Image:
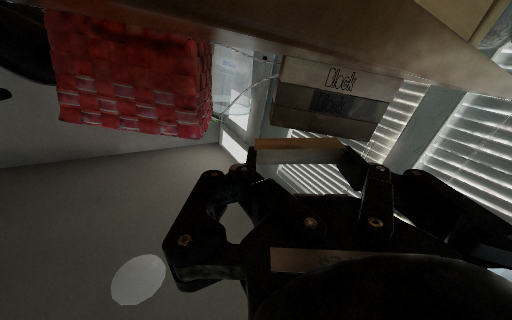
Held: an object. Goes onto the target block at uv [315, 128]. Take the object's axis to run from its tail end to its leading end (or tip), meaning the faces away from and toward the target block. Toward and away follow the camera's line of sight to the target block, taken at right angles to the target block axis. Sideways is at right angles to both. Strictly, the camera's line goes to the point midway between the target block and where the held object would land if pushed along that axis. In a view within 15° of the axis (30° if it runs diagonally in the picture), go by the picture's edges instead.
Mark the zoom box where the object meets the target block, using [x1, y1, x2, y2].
[220, 20, 420, 220]
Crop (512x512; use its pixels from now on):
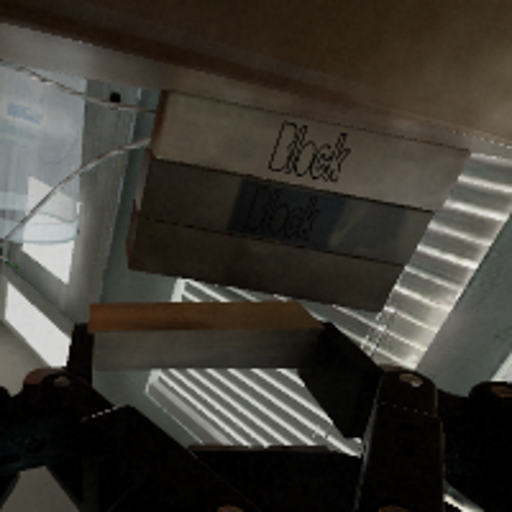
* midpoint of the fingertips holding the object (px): (193, 337)
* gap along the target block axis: 17.6 mm
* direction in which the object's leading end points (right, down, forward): [-0.02, -0.88, -0.47]
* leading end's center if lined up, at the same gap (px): (227, 327)
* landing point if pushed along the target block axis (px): (214, 265)

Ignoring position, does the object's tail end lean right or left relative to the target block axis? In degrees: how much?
right, 11.3 deg

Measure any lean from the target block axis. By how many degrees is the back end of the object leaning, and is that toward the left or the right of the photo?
11.3°, toward the right.
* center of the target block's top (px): (245, 277)
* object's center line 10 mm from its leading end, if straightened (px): (190, 340)
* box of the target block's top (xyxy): [124, 243, 382, 315]
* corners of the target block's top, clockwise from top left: (124, 243), (344, 283), (382, 315), (126, 270)

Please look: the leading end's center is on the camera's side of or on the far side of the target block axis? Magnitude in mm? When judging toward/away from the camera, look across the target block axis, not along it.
Can't tell exactly from this view: probably between 2.0 mm to the camera's side and 10.0 mm to the far side. A closer look or another angle would help.
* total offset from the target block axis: 10.9 mm
